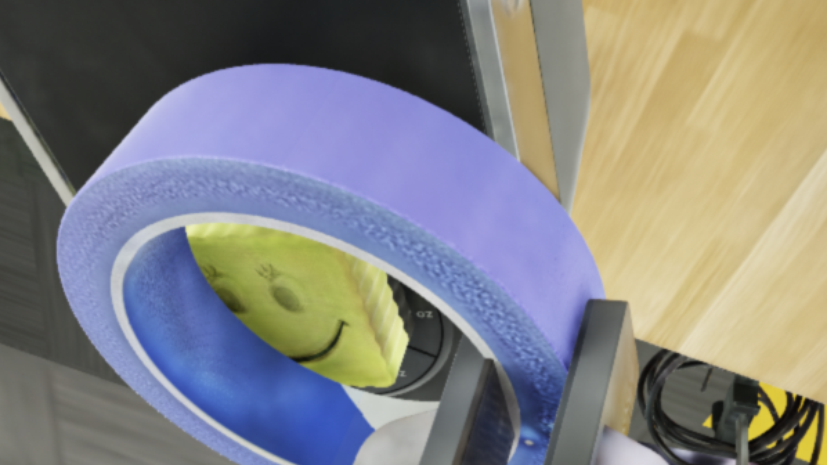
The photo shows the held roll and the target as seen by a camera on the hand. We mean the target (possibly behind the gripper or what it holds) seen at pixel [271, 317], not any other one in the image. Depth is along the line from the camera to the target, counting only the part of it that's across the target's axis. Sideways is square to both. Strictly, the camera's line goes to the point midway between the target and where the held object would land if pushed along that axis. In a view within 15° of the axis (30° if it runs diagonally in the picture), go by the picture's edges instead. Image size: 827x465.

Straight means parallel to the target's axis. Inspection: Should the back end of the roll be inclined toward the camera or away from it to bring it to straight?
The back end should be inclined 6° toward the camera.
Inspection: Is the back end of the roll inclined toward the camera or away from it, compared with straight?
The back end is inclined 6° away from the camera.
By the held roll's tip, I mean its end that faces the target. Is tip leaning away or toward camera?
toward
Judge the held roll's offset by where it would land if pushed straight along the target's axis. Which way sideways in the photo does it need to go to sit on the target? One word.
left
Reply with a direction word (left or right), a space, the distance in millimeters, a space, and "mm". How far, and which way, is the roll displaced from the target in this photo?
right 14 mm
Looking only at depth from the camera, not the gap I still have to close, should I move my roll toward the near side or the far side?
Toward the far side.
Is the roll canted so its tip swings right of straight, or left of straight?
Right
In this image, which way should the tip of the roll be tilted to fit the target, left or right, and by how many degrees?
Left, 3 degrees
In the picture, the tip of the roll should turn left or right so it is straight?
left
